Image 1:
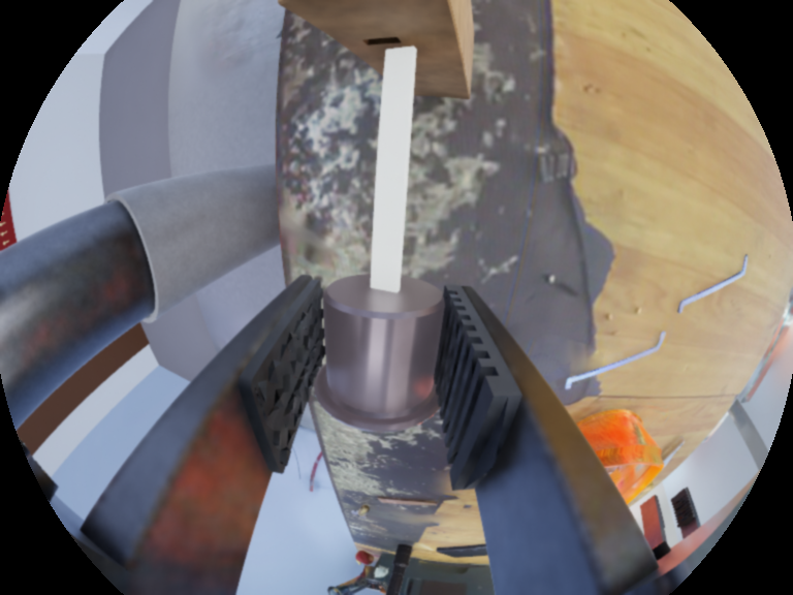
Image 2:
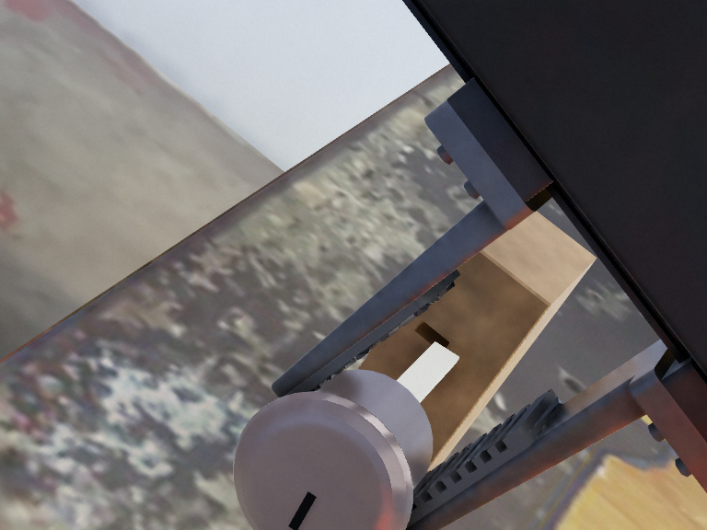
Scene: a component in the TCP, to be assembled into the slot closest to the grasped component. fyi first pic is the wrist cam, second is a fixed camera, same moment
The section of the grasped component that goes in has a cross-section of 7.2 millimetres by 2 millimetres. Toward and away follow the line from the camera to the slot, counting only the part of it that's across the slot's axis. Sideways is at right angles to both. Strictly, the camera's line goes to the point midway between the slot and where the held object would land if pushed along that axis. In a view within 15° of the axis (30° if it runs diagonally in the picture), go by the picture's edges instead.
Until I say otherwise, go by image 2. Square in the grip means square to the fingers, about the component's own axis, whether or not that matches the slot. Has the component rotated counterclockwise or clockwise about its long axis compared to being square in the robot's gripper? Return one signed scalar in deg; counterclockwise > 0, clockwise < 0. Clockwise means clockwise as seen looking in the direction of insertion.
22
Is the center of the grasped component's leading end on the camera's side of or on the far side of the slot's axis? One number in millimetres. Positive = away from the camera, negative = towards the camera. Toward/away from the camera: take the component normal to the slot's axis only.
-2
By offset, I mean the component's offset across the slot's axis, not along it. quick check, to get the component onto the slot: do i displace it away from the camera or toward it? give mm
away from the camera, 2 mm
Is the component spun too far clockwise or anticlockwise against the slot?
anticlockwise
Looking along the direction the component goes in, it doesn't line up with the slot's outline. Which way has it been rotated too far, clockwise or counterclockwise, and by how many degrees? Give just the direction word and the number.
counterclockwise 6
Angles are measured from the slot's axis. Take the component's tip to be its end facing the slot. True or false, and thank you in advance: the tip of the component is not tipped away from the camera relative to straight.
False
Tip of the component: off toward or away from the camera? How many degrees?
Away, 8°
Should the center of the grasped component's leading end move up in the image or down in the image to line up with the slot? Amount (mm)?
5 mm up
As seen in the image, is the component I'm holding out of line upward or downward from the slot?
downward
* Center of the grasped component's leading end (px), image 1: (401, 48)
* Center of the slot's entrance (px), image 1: (381, 41)
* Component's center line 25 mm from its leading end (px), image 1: (394, 141)
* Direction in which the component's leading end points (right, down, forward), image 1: [0.07, -0.94, -0.35]
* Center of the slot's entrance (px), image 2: (431, 336)
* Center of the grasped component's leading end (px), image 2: (445, 352)
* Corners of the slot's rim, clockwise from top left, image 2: (421, 319), (450, 342), (442, 353), (413, 330)
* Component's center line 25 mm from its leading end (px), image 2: (415, 384)
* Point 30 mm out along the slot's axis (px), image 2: (381, 382)
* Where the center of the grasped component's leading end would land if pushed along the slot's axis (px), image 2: (450, 347)
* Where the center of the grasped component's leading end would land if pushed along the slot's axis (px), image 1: (402, 38)
